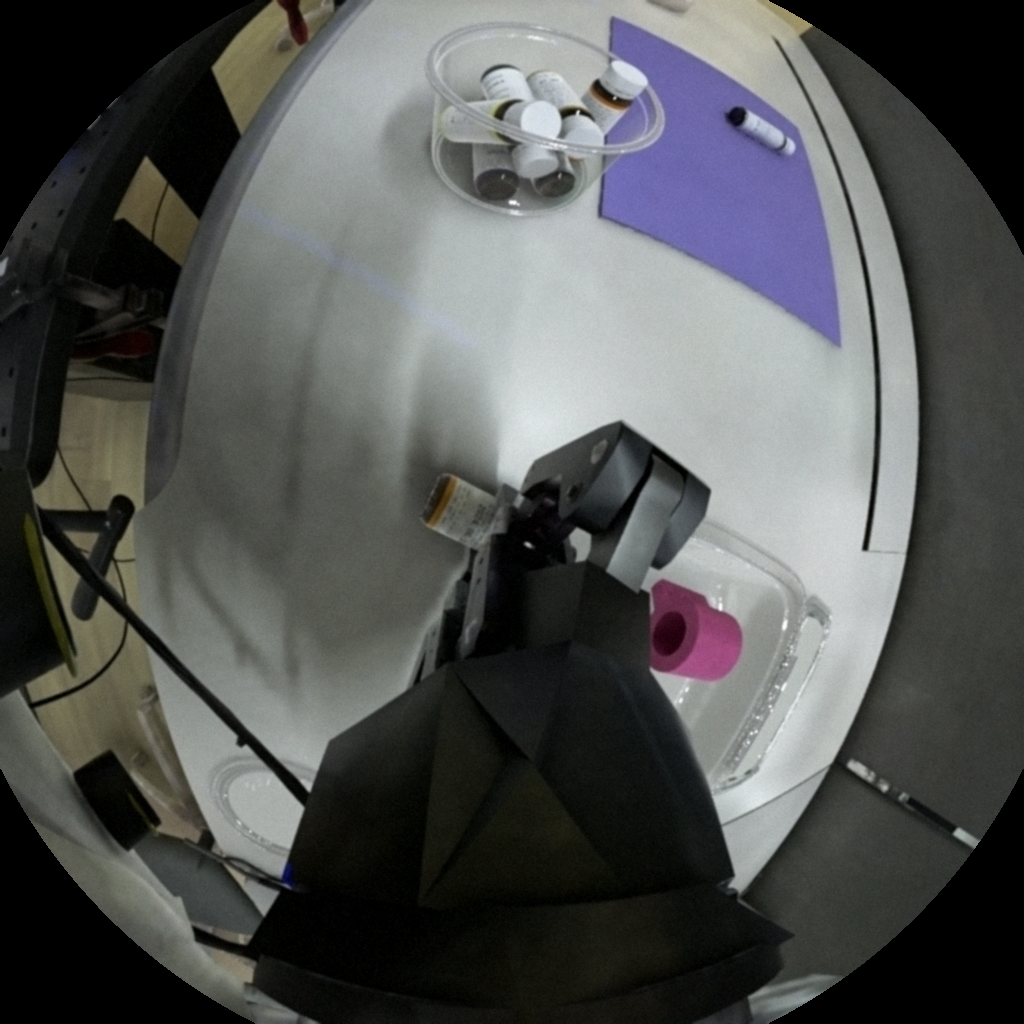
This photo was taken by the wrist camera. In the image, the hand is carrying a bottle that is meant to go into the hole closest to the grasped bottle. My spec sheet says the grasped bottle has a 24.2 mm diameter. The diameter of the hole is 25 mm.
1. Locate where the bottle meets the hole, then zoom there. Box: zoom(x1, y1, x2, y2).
zoom(340, 420, 770, 850)
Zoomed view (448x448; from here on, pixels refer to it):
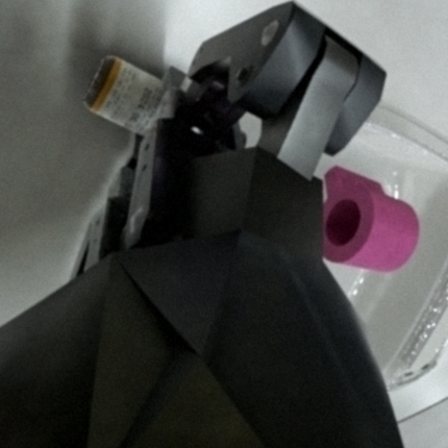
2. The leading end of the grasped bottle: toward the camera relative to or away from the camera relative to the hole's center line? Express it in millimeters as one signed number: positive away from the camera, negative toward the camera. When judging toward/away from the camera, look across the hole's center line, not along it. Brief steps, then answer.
Leading end at [234, 149], hole at [342, 222]
Gap along the axis ≈ 69.4 mm
Pushed straight in, it lands at [342, 189]
Its miss has a component of 10.9 px away from the camera
Scale that way ≈ 1.26 px/mm
Offset = 10.9 / 1.26 = 8.7 mm
=> 8.7
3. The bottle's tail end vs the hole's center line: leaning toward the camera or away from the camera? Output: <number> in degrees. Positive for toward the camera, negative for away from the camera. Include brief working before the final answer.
Leading end at [234, 149]
50 mm back along its center line: [136, 100]
If it were straight, that would be at [132, 109]
The difference has a component of 0.3 px toward the camera
At about 0.47 px/mm, that's 0.3 / 0.47 = 0.6 mm
Its tail end leans asin(0.6 / 50) = 1° that way, so its leading end points away from the camera
=> 1
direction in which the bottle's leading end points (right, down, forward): [0.85, 0.44, 0.27]
